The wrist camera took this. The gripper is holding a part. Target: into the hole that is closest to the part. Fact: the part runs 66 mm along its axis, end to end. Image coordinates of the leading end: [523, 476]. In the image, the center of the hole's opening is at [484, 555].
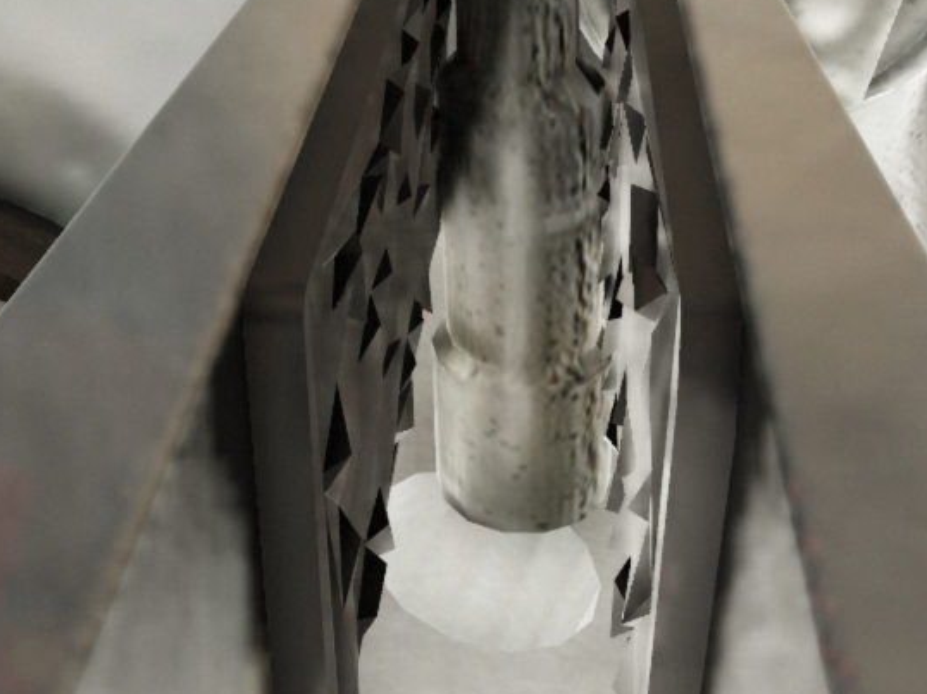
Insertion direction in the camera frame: [-0.33, 0.80, 0.50]
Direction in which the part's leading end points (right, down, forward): [0.00, 0.84, 0.55]
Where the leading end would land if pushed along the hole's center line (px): [503, 521]
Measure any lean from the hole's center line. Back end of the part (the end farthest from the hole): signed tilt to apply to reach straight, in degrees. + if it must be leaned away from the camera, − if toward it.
6°
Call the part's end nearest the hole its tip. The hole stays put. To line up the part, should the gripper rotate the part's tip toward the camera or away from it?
Rotate the tip 6° toward the camera.
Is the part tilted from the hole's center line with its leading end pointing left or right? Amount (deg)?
Right, 18°
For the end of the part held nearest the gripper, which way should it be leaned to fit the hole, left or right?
right
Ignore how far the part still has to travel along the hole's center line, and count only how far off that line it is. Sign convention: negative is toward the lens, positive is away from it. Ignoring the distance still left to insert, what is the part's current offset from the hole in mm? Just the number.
4
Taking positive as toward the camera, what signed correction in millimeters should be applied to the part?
+4 mm
